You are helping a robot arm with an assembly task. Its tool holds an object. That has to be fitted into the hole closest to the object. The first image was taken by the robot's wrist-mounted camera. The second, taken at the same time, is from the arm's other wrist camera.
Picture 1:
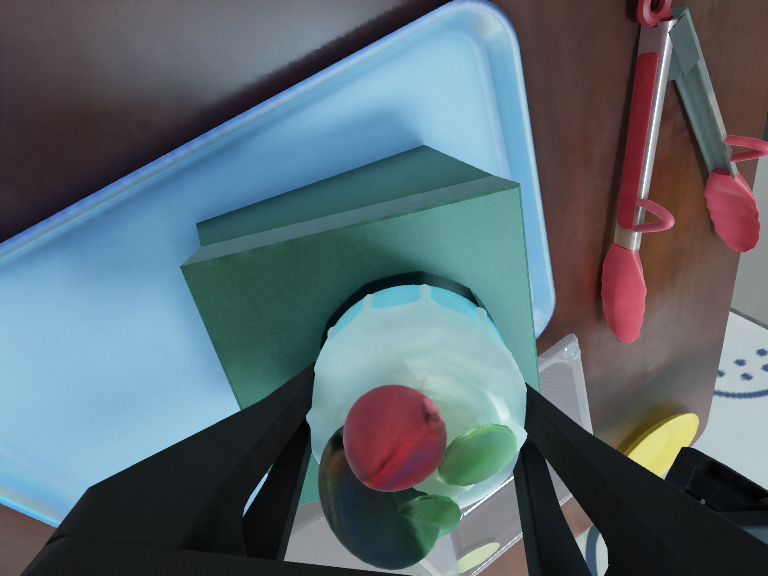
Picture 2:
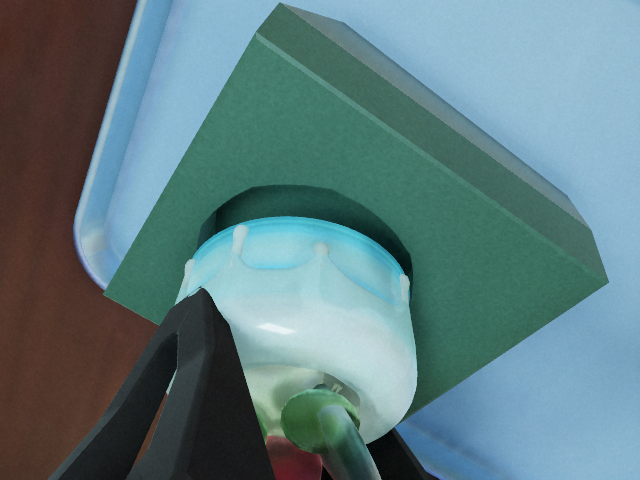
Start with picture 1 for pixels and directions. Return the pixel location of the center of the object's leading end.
[414, 371]
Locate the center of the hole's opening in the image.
[409, 357]
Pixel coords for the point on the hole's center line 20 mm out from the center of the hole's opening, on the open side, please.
[420, 387]
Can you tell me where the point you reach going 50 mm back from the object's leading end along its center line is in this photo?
[416, 474]
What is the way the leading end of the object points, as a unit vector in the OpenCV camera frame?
[0.06, -0.33, 0.94]
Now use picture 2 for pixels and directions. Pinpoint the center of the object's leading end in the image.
[297, 296]
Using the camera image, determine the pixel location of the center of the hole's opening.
[302, 278]
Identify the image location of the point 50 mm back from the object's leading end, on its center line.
[278, 460]
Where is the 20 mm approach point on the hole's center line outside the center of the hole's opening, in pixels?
[288, 324]
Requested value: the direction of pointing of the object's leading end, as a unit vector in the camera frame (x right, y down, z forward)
[0.06, -0.71, 0.70]
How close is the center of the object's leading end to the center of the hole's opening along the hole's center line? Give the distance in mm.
8.8 mm
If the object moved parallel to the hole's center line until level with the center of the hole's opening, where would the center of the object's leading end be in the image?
[303, 277]
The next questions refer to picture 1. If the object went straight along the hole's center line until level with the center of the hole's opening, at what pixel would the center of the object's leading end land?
[409, 359]
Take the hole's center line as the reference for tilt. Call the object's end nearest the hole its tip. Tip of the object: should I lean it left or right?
Left.
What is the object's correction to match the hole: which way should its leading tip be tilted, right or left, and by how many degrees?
Left, 9 degrees
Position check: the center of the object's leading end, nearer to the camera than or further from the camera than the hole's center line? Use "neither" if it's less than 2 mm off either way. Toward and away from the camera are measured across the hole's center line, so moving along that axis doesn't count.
neither
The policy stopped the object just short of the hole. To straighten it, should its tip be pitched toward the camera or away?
Its tip should be pitched toward the camera.
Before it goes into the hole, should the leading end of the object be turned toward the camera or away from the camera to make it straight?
toward
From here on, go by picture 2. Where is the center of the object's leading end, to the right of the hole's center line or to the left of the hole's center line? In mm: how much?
right, 0.2 mm
